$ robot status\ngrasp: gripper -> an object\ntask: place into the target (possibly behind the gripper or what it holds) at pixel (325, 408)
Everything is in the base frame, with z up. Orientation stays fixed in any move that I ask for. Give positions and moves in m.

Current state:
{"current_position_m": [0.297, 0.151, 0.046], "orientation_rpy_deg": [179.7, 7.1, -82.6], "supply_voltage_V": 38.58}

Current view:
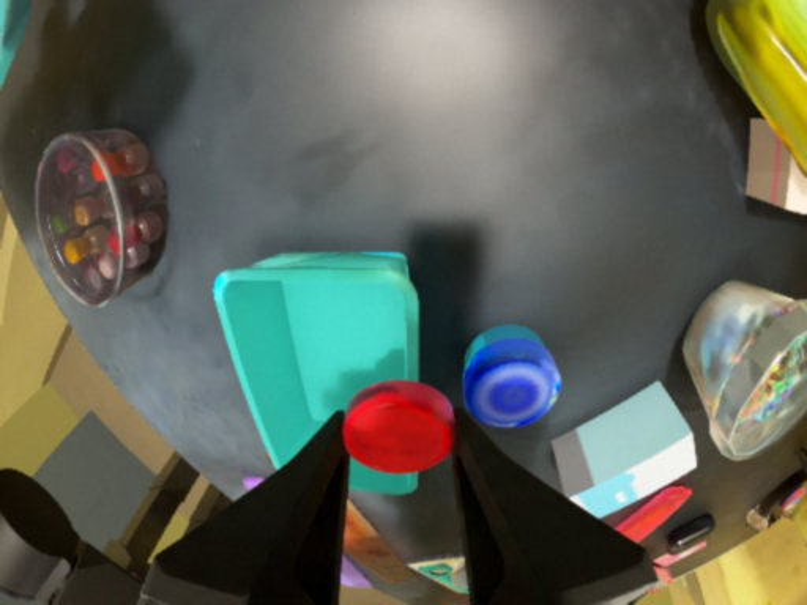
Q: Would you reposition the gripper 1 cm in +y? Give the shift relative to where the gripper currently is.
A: [0.000, 0.010, 0.000]
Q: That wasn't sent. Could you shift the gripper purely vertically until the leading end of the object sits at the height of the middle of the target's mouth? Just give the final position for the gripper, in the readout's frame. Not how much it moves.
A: [0.297, 0.151, 0.037]
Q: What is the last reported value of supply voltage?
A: 38.58 V
